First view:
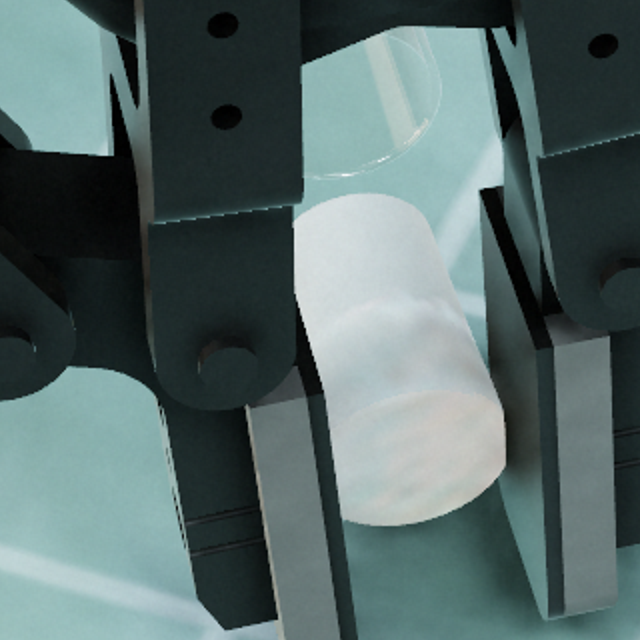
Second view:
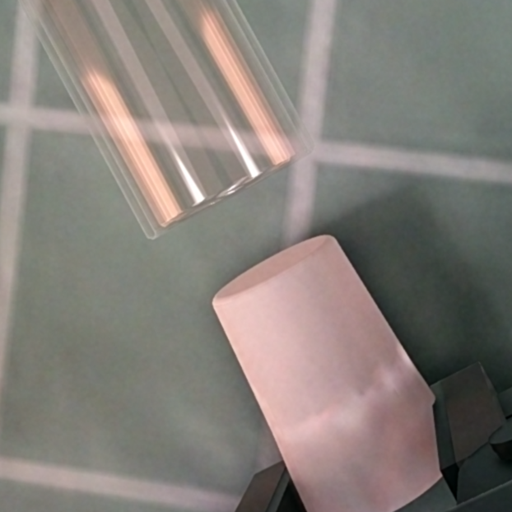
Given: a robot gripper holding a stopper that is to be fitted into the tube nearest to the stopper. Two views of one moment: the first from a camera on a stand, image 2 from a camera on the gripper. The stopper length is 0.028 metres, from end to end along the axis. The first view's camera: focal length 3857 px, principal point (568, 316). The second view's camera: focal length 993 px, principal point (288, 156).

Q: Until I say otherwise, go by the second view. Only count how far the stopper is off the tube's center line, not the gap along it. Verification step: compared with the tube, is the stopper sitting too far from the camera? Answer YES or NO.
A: YES
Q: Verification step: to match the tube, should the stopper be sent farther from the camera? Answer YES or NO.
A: NO
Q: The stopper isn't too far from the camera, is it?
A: Yes, it is.
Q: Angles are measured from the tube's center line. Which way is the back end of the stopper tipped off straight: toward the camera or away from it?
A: The back end is tipped away from the camera.
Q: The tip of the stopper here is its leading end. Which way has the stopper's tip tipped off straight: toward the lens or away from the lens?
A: Toward the lens, by 4.3°.
